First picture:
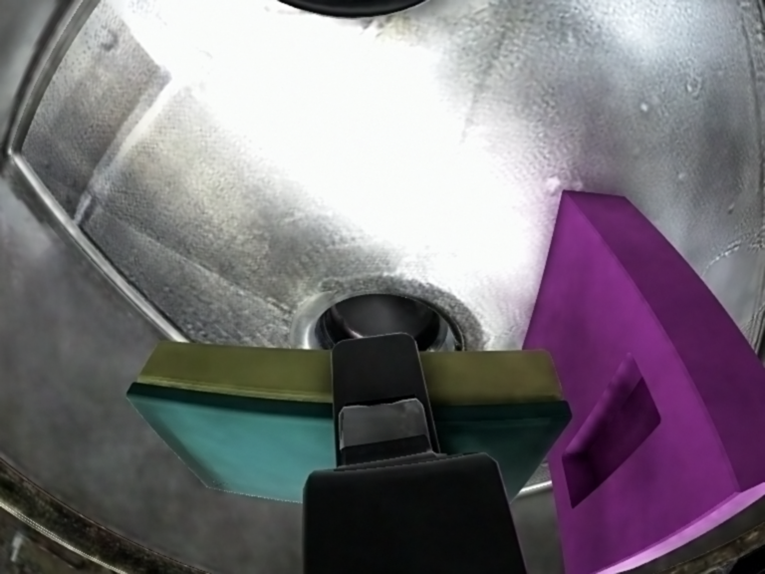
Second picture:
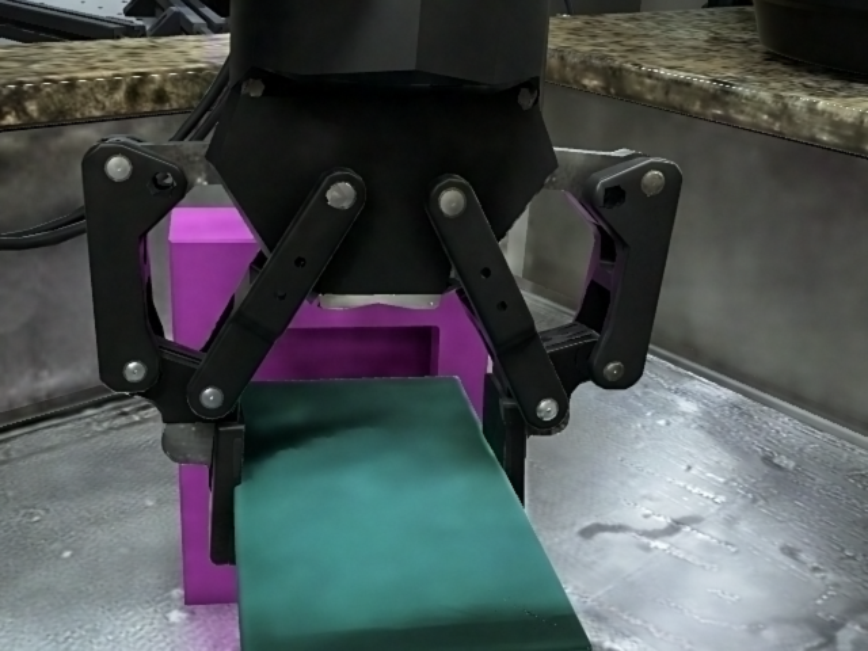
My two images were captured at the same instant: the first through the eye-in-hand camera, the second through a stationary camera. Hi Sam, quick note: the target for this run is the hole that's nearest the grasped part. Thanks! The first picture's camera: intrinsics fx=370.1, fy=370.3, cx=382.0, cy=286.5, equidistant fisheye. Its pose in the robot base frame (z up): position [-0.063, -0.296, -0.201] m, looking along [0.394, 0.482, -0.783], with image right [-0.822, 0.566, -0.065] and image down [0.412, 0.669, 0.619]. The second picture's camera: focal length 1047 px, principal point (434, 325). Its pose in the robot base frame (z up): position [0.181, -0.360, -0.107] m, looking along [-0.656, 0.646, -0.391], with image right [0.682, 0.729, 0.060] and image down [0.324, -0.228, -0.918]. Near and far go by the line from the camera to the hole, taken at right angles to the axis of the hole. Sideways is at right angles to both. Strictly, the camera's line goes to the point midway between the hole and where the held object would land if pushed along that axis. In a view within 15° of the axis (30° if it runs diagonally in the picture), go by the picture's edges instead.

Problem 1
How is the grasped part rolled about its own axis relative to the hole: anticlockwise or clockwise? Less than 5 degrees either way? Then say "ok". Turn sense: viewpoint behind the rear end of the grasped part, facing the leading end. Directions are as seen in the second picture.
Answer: ok
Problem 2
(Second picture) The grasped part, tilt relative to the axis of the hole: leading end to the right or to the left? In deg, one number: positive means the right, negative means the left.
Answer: 0
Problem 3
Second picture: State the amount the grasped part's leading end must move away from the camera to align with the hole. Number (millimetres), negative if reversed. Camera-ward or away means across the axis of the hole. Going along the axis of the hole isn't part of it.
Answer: -5.2
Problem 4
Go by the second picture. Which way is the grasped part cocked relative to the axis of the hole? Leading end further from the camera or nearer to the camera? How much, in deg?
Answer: 1 degree further
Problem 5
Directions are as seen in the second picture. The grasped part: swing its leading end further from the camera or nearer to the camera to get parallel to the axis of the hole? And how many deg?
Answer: 1 degree nearer
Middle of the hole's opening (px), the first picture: (600, 443)
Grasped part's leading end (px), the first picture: (531, 439)
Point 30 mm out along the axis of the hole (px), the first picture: (521, 452)
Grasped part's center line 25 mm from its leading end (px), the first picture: (459, 443)
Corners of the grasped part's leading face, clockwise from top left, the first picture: (551, 345), (575, 417), (511, 507), (504, 453)
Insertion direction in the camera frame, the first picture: [1.00, 0.01, -0.08]
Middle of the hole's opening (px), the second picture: (334, 363)
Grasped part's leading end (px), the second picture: (346, 414)
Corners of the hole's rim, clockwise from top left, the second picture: (224, 329), (441, 324), (436, 396), (226, 404)
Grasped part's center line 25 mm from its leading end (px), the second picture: (356, 454)
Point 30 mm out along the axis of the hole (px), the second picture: (344, 406)
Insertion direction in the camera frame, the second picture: [-0.19, -0.40, 0.90]
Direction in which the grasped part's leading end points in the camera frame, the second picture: [-0.19, -0.38, 0.90]
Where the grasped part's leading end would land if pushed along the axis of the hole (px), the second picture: (337, 377)
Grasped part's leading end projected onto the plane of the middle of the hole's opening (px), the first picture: (595, 433)
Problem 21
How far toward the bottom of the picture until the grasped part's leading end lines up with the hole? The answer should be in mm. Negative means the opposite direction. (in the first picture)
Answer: 4.0
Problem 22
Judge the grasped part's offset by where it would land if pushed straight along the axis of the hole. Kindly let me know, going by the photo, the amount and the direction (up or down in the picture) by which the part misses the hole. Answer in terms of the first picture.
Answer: Up, 4.0 mm
